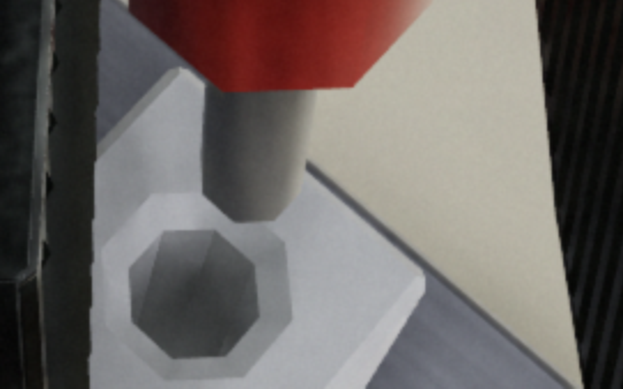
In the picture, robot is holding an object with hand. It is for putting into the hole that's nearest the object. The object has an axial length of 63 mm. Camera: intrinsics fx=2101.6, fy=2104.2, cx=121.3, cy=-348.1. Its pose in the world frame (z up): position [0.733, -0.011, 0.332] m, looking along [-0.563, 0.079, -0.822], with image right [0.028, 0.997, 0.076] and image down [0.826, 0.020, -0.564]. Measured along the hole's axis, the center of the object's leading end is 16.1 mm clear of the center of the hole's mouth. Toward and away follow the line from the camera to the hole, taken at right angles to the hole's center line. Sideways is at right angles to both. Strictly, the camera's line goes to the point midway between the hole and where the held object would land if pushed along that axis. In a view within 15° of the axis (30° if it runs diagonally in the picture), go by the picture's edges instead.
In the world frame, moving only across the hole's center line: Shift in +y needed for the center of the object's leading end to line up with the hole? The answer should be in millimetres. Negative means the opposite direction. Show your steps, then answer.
Move right ≈ -1.4 mm, along [0.37, 0.93, 0.00]
Move away from the camera ≈ -0.5 mm, along [-0.93, 0.37, 0.00]
y: -1.4 × 0.93 + -0.5 × 0.37 = -1.5 mm
Final answer: -1.5

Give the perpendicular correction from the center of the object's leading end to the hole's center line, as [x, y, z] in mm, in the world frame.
[-0.1, -1.5, 0.0]

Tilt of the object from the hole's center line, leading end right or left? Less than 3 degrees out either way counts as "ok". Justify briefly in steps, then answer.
Leading end at (247, 204)
20 mm back along its center line: (262, 69)
If it were straight, that would be at (292, 78)
The difference has a component of 31.2 px left
At about 18.22 px/mm, that's 31.2 / 18.22 = 1.7 mm
Its rear end leans asin(1.7 / 20) = 5° that way, so its leading end points right
Final answer: Right

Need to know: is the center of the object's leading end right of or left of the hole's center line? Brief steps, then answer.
Leading end at (247, 204), hole at (196, 283)
Gap along the axis ≈ 16.1 mm
Pushed straight in, it lands at (218, 285)
Its miss has a component of 21.1 px right
Scale that way ≈ 14.54 px/mm
Offset = 21.1 / 14.54 = 1.5 mm
Final answer: Right
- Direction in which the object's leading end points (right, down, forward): [0.01, 0.59, 0.81]
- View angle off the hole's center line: 19 degrees
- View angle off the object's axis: 21 degrees
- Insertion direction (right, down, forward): [-0.08, 0.56, 0.82]
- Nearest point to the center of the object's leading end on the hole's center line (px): (223, 202)
